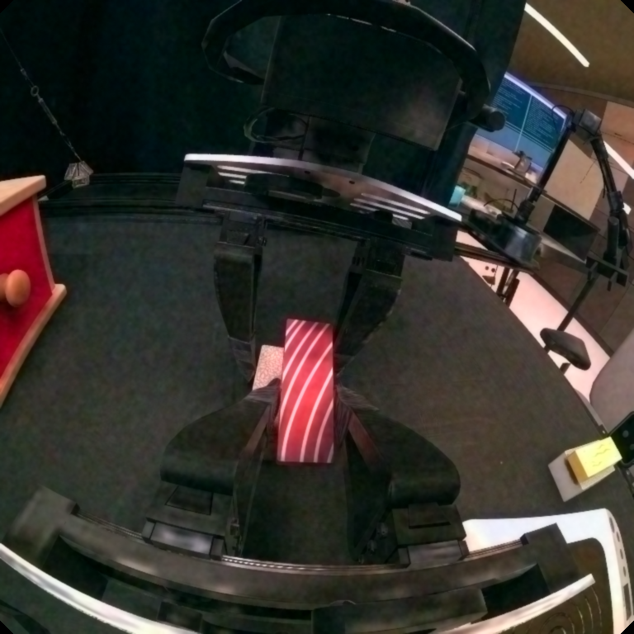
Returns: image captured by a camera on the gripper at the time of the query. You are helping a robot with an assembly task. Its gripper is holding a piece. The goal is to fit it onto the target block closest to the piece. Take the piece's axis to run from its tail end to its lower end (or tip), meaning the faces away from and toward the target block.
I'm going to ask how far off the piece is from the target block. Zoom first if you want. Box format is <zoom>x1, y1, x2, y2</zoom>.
<zoom>190, 290, 420, 520</zoom>
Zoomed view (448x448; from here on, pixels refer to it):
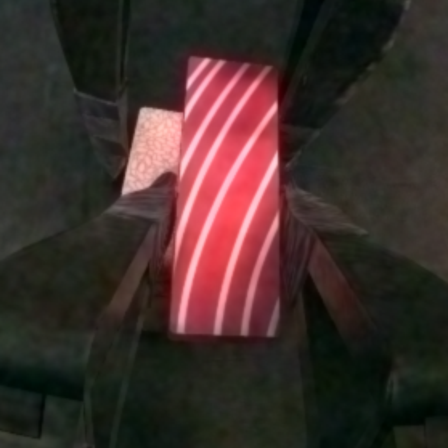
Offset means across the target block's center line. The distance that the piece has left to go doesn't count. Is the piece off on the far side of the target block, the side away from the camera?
No
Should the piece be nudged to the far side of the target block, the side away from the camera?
Yes
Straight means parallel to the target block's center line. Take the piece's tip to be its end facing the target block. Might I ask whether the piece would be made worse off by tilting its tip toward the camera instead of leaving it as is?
No
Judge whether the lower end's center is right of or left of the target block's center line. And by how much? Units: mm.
10.8 mm right
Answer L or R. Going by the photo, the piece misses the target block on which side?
R
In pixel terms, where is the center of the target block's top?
[186, 190]
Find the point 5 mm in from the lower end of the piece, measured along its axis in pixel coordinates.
[227, 191]
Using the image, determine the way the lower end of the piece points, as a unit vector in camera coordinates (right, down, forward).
[-0.16, 0.62, 0.77]
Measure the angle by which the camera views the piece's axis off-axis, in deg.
25
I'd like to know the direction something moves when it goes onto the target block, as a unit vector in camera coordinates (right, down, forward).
[-0.21, 0.78, 0.59]
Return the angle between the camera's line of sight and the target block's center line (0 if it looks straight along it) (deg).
39
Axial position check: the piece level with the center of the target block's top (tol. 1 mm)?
no
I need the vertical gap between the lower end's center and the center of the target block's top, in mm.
13.2
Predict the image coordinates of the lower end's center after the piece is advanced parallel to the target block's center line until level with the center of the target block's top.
[216, 227]
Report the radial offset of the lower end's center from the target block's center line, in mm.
14.8
